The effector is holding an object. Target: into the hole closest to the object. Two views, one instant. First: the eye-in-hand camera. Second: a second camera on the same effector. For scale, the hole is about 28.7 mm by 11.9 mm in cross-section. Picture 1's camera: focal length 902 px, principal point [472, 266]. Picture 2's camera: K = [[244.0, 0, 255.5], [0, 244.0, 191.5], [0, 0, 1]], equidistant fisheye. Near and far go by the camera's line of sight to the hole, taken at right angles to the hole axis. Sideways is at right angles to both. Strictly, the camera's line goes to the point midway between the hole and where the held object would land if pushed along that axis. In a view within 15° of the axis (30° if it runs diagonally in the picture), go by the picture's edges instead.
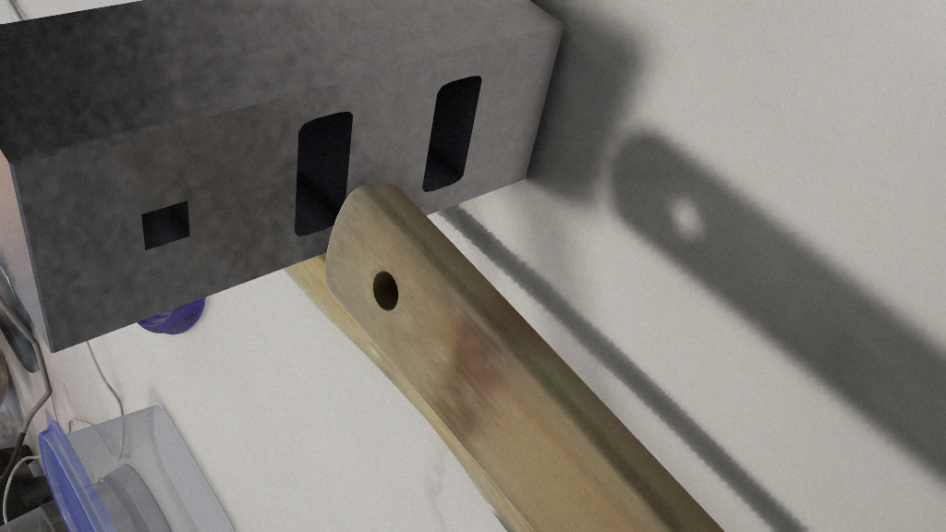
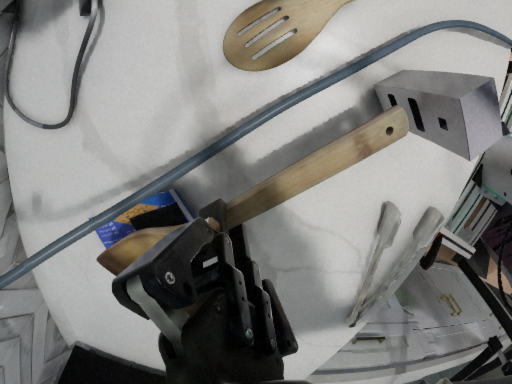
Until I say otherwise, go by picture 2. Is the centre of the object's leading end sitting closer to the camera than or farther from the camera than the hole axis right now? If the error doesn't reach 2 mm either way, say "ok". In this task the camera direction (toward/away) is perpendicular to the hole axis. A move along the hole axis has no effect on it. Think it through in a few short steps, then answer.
Picture 2: leading end at [405, 117], hole at [416, 114]
Picture 1: leading end at [347, 225], hole at [322, 176]
Let g be the gap along the axis, d the offset away from picture 2's camera, and s the offset downward in picture 2
s ≈ -2.4 mm
In picture 2 it looks 8.7 mm out along the axis: 0.87 g + 0.49 d = 8.7
In picture 1 it looks -3.2 mm across the axis (right is positive): 0.98 d + 0.19 s = -3.2
Solving: g = 11.6 mm, d = -2.8 mm
Final answer: Closer

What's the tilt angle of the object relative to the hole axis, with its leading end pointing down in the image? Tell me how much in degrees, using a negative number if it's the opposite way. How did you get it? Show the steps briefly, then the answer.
Leading end at [405, 117]
50 mm back along its center line: [352, 147]
If it were straight, that would be at [352, 147]
The difference has a component of 0.1 px up in the image
At about 1.39 px/mm, that's 0.1 / 1.39 = 0.1 mm
Its tail end leans asin(0.1 / 50) = 0° that way
Final answer: 0

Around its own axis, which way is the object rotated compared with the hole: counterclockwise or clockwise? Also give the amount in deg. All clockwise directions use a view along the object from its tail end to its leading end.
13° clockwise

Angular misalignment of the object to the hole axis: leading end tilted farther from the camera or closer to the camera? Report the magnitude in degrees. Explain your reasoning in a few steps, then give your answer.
If it were straight, the object would be seen about 63° from end-on
It's seen about 63° from end-on
Its tail end leans 63 - 63 = 0°
Final answer: 0°
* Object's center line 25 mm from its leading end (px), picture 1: [421, 307]
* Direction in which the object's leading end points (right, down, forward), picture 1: [-0.61, -0.61, 0.51]
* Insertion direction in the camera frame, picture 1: [-0.61, -0.60, 0.51]
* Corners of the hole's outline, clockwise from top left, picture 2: [406, 97], [415, 99], [425, 132], [417, 129]
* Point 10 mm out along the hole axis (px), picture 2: [407, 120]
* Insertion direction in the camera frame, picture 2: [0.85, -0.47, -0.22]
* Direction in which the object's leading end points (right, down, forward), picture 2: [0.86, -0.47, -0.21]
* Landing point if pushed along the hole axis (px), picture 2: [416, 111]
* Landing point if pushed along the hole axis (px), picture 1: [315, 191]

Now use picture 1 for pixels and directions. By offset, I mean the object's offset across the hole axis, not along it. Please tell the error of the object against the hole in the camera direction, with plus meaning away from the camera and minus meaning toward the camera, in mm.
+1.9 mm

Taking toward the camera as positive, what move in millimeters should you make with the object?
1.9 mm

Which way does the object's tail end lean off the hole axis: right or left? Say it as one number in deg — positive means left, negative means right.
1
